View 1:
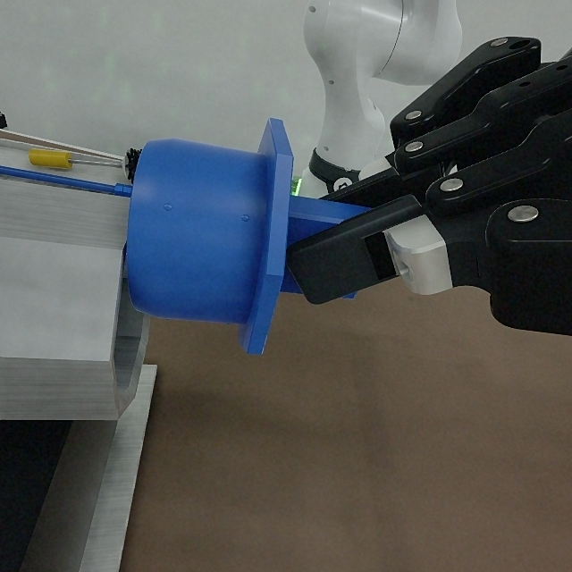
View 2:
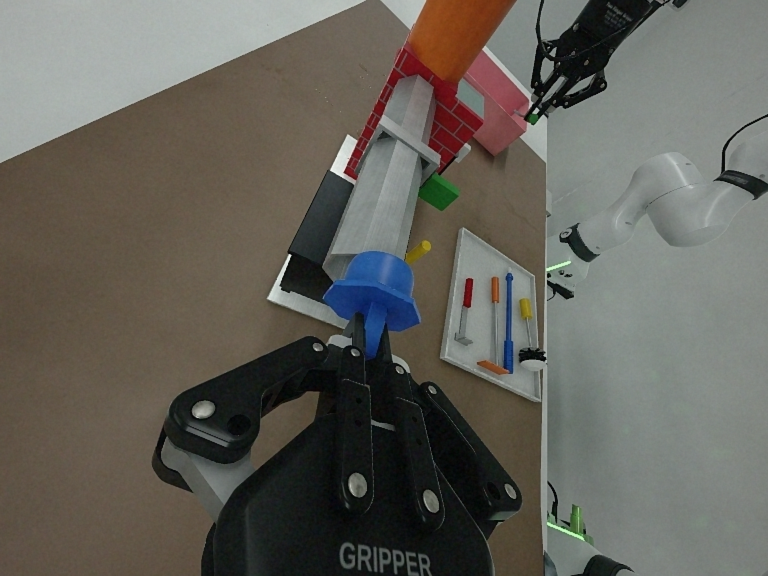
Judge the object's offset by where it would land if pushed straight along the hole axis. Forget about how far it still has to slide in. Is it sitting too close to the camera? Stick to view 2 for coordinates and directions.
Yes
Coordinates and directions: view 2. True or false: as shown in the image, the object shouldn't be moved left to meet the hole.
False
